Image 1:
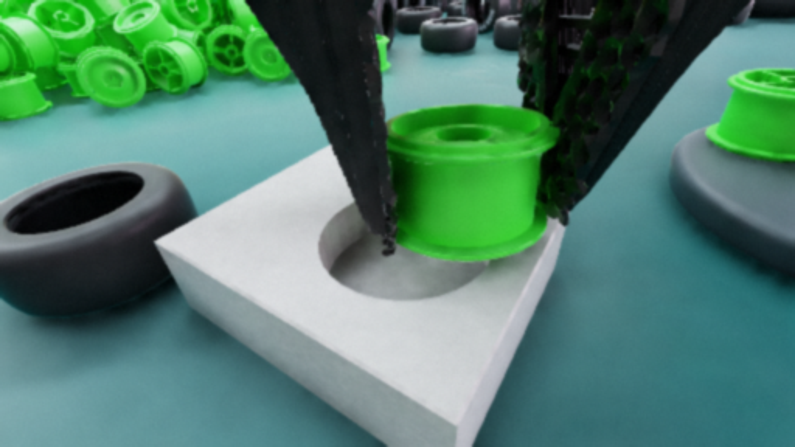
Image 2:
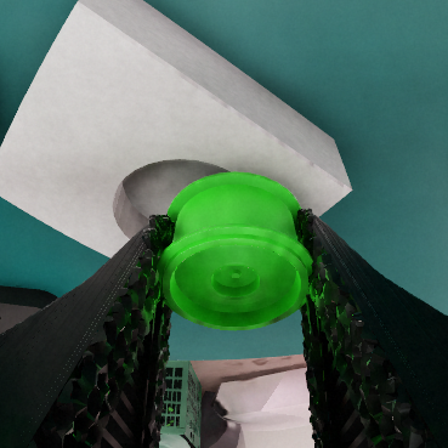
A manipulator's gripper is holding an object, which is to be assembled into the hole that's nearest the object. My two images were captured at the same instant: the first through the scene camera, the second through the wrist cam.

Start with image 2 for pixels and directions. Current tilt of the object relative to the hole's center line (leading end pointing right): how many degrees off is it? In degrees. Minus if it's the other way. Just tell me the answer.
1

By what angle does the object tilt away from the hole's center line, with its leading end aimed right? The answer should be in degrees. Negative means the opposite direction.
1

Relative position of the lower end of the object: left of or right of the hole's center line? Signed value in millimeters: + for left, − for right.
-12

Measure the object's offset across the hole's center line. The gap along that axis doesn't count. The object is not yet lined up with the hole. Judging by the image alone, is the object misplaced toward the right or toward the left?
Toward the right

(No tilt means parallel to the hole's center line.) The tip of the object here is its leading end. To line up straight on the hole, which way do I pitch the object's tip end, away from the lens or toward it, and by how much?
Toward the lens, 7°
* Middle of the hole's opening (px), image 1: (405, 235)
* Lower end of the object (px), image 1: (461, 221)
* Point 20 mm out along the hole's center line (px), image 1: (402, 151)
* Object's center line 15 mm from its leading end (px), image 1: (462, 155)
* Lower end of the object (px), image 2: (234, 225)
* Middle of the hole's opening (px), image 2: (186, 217)
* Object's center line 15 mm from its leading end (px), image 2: (235, 268)
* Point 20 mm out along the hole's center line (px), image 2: (179, 281)
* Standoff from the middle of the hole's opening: 2 mm
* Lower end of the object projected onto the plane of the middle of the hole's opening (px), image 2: (234, 218)
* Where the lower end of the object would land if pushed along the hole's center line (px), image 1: (461, 230)
